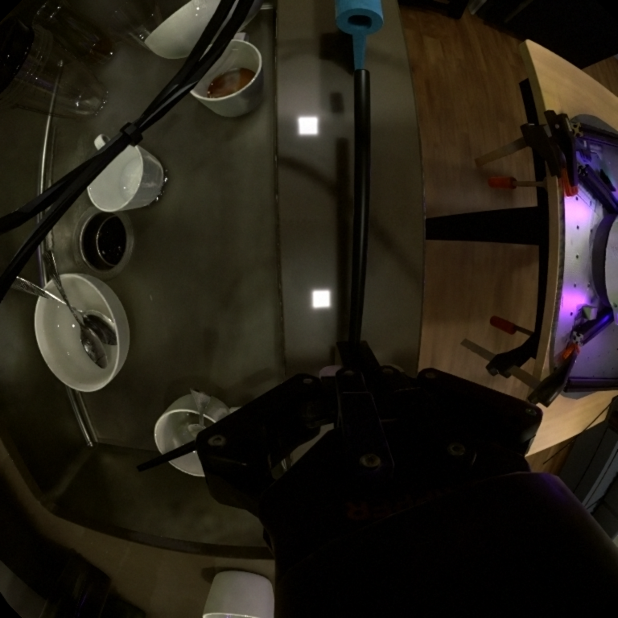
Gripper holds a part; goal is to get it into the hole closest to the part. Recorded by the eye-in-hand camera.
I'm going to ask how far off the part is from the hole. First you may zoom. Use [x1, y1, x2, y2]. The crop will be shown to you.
[260, 0, 430, 170]
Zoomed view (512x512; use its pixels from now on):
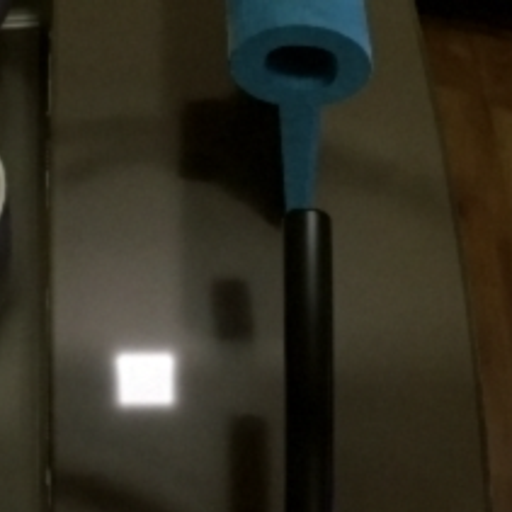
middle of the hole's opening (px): [301, 68]
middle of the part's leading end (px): [306, 214]
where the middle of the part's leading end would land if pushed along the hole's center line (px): [299, 102]
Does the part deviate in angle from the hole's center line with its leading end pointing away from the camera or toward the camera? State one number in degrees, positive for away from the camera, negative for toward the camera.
-8
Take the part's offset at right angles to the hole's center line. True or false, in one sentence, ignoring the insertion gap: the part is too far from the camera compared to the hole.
True, it is too far from the camera.
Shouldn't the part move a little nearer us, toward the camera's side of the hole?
Yes
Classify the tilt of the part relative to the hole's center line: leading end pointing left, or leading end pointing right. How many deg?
right, 1°
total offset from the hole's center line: 9.7 mm
